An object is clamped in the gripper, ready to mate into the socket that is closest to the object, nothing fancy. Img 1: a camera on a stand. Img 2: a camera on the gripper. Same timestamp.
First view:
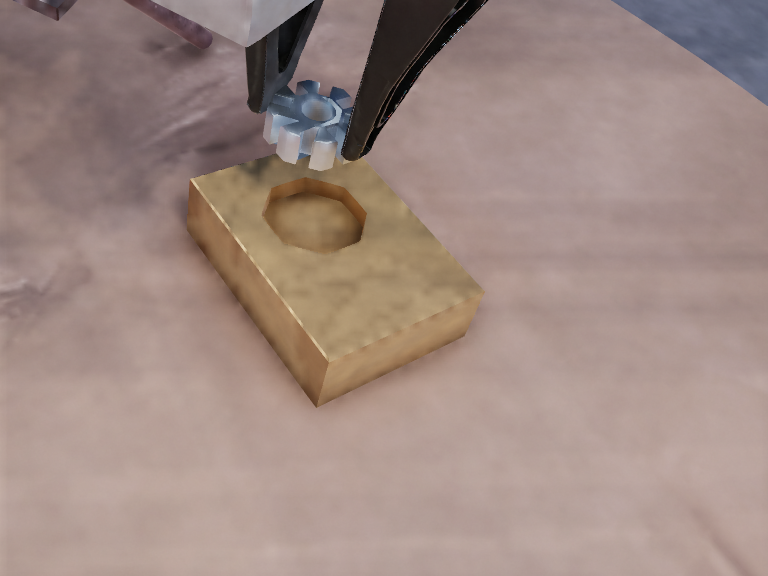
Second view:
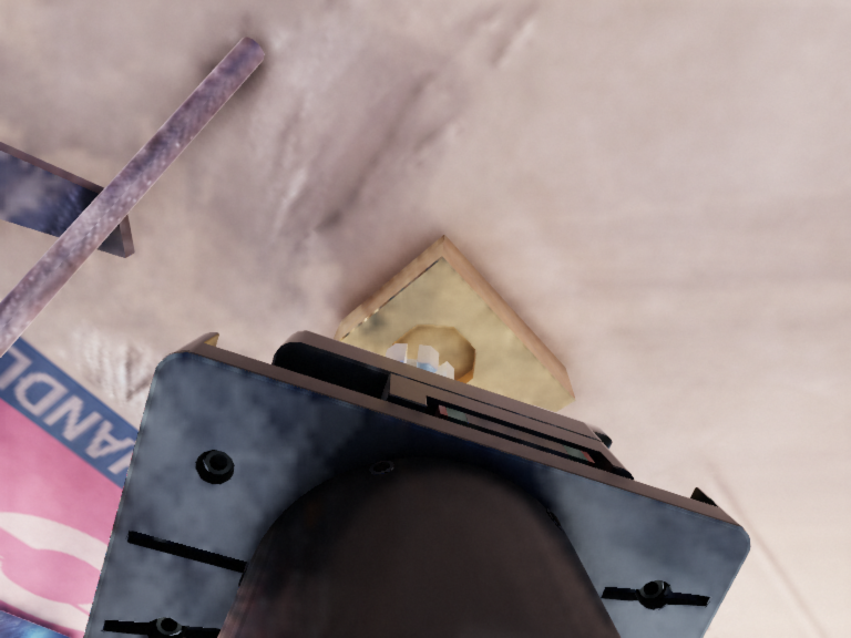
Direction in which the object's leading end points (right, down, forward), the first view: [-0.22, 0.64, 0.73]
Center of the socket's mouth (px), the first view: (315, 214)
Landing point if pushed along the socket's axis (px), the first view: (301, 193)
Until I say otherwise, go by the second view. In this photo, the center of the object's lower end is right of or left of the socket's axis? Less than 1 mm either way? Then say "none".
Left
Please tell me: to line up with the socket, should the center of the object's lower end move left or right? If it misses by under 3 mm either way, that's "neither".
Right
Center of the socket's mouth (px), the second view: (433, 361)
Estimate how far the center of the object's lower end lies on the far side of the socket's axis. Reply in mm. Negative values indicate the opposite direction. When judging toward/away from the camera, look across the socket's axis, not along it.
-7.9
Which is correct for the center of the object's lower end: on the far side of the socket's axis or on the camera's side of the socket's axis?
Camera's side
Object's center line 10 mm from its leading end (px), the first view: (316, 114)
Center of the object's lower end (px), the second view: (412, 378)
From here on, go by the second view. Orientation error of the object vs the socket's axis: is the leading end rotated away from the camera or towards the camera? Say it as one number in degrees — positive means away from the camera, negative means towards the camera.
0.0
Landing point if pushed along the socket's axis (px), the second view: (417, 343)
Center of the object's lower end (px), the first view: (311, 138)
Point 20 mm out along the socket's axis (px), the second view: (430, 389)
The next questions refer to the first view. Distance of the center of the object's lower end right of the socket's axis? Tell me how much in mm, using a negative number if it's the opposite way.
-6.3
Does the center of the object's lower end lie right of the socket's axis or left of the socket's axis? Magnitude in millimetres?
6.3 mm left
